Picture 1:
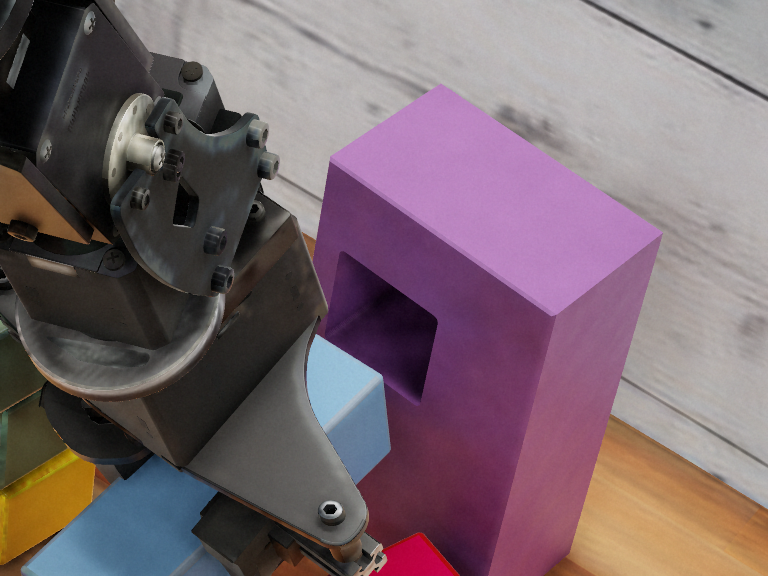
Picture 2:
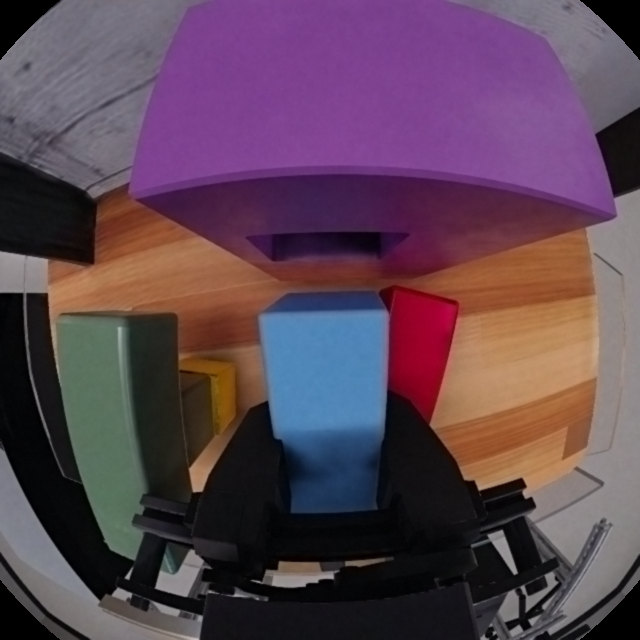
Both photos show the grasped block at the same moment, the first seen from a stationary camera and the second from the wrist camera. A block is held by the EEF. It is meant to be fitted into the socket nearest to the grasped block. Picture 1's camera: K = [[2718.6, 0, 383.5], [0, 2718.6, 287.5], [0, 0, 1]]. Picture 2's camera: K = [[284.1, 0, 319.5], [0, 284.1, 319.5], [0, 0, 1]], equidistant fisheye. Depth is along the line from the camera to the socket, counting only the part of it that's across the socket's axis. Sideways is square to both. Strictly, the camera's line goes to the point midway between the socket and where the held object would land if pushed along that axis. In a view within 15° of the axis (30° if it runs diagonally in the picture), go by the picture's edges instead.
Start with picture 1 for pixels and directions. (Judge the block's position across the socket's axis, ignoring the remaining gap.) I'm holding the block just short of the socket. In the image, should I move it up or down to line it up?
up
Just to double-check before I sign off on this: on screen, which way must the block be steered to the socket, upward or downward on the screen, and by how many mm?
Upward, 4.9 mm
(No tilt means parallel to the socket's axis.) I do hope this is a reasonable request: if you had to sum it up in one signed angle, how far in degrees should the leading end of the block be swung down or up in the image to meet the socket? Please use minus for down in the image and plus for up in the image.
-6.9°
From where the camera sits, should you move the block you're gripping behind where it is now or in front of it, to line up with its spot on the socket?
In front
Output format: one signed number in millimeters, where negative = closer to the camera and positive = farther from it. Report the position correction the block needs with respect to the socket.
-9.6
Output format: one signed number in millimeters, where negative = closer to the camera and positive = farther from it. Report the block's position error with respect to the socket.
9.6
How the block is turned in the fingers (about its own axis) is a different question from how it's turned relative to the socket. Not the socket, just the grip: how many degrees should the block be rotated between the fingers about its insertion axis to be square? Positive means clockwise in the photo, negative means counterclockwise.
5.9°
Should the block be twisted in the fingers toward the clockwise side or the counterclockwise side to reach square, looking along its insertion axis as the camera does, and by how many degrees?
the clockwise side, 5.9 degrees
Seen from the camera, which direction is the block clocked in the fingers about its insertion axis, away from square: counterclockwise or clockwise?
counterclockwise
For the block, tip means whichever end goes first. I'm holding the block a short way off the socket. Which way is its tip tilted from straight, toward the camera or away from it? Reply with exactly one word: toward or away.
toward
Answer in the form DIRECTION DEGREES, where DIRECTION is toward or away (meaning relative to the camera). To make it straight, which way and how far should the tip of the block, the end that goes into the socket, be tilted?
away 9.4
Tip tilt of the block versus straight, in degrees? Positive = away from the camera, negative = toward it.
-9.4°
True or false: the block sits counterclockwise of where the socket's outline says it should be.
True.
